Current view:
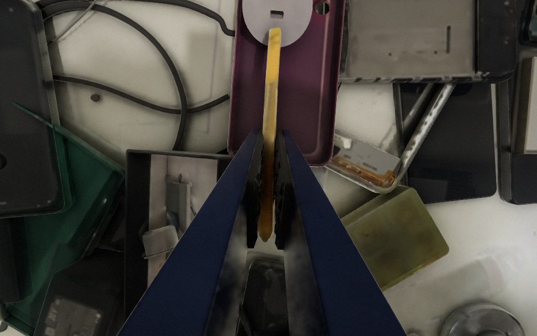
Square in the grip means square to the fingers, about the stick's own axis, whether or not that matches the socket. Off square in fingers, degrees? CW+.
-17°
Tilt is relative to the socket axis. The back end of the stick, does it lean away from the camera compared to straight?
Yes
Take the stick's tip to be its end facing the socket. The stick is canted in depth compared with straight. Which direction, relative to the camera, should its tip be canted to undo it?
Away from the camera
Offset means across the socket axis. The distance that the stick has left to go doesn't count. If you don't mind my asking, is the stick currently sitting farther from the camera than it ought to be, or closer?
farther
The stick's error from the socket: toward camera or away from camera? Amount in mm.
Away from camera, 4.2 mm.
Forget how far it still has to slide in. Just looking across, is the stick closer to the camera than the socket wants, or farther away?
farther away
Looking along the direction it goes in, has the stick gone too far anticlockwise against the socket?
Yes
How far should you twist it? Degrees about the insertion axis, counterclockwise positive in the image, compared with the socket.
-17
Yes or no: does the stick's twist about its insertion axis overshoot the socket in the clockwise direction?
No
